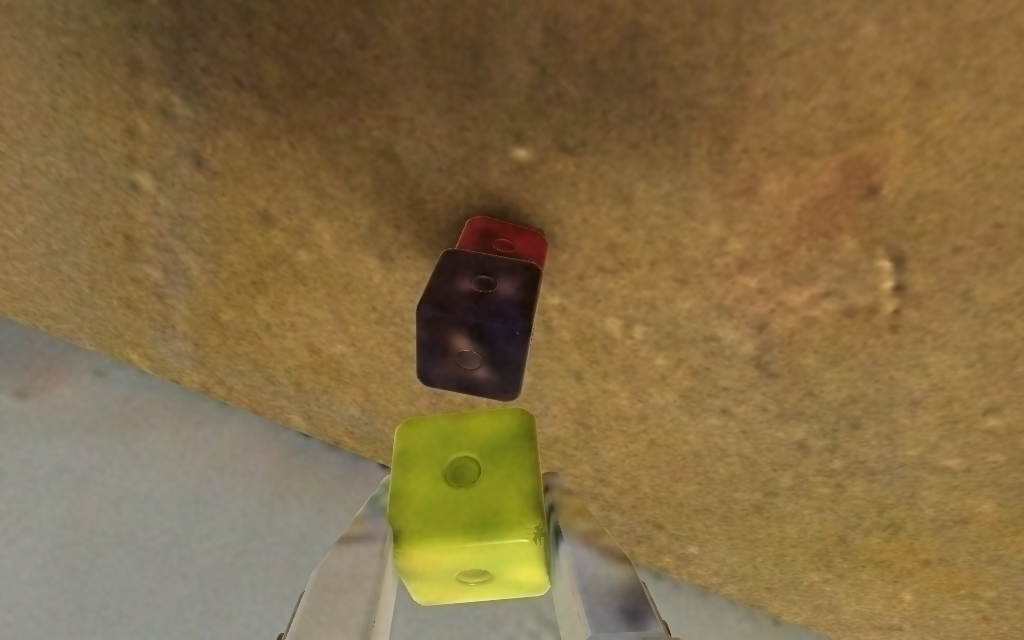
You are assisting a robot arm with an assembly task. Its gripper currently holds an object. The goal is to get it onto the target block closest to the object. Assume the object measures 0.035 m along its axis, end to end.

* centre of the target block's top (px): (468, 361)
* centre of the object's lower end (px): (473, 445)
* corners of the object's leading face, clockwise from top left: (395, 414), (532, 401), (540, 471), (422, 482)
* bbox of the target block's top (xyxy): [415, 310, 528, 407]
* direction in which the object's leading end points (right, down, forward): [-0.05, -0.72, 0.70]
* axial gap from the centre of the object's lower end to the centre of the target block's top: 31 mm
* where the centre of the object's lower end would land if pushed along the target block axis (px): (494, 364)
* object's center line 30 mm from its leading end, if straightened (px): (445, 547)
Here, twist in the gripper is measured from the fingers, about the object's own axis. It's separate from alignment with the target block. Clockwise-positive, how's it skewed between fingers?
-9°
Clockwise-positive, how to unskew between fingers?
+9°
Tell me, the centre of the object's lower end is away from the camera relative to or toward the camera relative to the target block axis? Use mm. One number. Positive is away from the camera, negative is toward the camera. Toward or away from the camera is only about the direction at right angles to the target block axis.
-2
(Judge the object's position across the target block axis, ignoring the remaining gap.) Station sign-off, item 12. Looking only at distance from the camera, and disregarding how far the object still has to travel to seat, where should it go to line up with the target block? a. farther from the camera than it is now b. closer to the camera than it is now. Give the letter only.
a
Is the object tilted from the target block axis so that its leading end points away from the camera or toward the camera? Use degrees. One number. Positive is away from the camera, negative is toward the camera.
-2
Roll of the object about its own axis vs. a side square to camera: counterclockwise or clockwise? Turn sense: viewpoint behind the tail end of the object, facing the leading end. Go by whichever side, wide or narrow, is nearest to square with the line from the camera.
counterclockwise
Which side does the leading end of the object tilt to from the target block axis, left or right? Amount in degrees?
left, 13°
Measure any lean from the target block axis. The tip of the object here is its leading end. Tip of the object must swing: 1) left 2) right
2
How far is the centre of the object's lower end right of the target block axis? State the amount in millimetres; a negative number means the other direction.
8
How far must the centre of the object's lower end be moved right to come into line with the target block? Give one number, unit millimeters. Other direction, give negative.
-8
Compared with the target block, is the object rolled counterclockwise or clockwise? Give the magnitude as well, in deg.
counterclockwise, 11°
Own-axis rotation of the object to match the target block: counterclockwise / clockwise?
clockwise
